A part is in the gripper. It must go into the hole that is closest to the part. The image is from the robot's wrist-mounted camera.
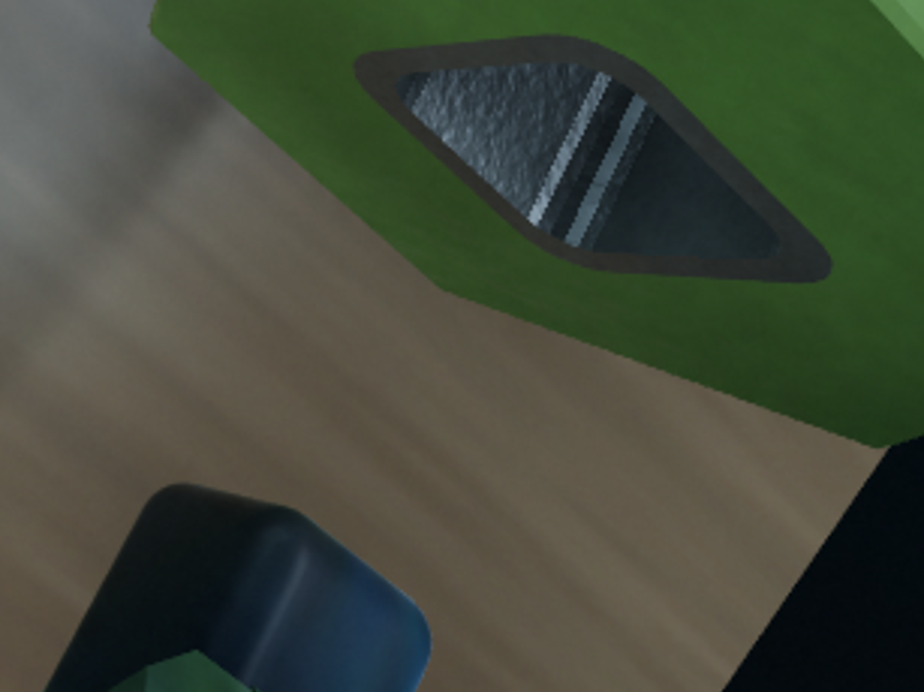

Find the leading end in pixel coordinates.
(302, 540)

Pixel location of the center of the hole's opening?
(579, 164)

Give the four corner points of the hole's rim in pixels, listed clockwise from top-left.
(372, 76), (601, 57), (806, 262), (561, 250)

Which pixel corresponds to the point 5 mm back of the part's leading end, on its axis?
(265, 614)

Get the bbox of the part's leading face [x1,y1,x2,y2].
[156, 462, 459, 624]

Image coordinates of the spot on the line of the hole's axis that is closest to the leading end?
(389, 552)

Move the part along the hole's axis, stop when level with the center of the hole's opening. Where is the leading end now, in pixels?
(483, 185)

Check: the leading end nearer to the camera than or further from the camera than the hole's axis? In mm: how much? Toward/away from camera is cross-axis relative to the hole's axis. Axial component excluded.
Further, 9.8 mm

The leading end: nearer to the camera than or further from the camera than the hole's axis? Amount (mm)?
Further, 9.8 mm

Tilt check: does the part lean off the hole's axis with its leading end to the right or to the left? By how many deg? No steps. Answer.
Left, 0.6 deg
